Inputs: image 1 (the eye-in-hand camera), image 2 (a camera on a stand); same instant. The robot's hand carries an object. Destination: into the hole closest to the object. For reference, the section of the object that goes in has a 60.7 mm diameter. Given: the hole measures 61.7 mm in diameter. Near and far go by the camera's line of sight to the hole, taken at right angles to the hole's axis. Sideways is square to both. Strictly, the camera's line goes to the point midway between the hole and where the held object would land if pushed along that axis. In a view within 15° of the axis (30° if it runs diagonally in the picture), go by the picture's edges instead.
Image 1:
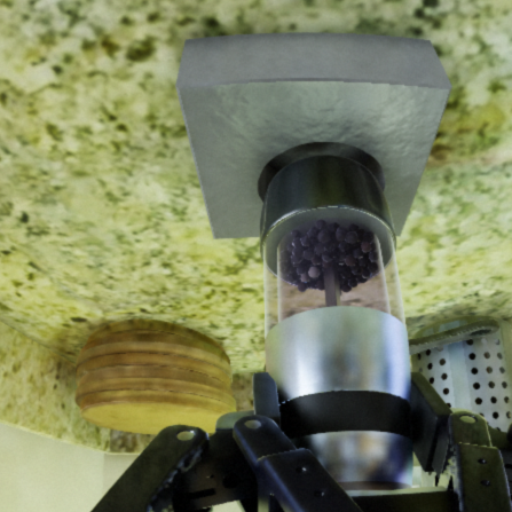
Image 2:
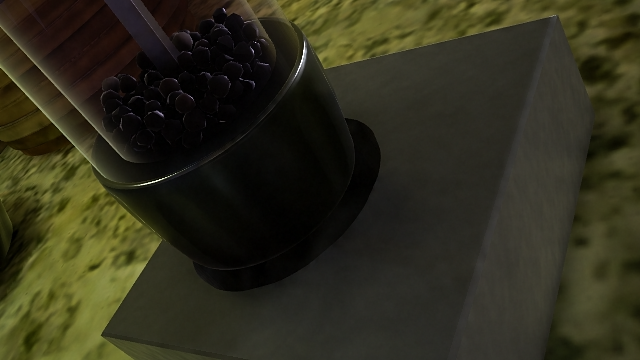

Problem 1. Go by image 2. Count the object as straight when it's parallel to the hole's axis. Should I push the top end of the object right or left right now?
Left
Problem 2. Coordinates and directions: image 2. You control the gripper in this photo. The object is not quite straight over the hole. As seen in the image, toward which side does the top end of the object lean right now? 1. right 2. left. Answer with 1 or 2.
1
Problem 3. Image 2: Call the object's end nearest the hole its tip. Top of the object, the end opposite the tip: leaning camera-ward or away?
Camera-ward
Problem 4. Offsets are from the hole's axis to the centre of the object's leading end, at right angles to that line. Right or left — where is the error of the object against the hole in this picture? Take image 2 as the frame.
Left
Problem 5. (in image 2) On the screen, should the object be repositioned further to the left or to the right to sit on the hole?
It should be repositioned further to the right.
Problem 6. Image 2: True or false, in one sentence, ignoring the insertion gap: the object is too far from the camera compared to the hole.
True, it is too far from the camera.
